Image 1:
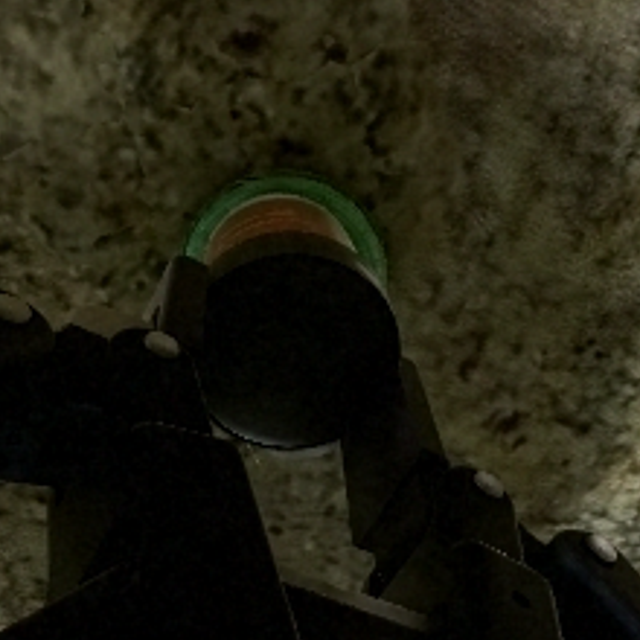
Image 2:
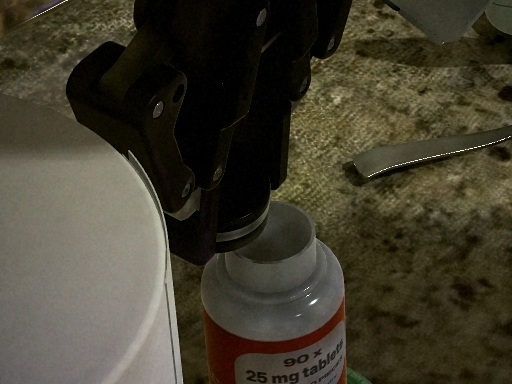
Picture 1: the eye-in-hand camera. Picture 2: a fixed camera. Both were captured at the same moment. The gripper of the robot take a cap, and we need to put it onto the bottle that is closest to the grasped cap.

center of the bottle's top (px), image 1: (299, 395)
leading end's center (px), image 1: (288, 327)
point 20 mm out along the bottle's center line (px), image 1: (306, 437)
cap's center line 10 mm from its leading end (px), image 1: (290, 351)
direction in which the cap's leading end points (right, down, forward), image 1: [-0.04, -0.50, 0.87]
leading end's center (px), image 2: (209, 212)
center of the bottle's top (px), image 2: (269, 231)
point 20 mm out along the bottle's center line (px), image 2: (266, 188)
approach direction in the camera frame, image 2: [0.05, 0.74, 0.68]
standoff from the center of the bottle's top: 11.1 mm
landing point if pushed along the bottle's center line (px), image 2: (211, 236)
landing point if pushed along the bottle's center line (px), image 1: (285, 309)

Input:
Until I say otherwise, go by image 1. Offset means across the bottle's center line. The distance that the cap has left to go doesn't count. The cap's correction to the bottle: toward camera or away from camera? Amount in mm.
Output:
Away from camera, 19.8 mm.

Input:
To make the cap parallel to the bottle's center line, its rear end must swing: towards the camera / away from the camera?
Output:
towards

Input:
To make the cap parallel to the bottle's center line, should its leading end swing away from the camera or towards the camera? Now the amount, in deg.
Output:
6° away
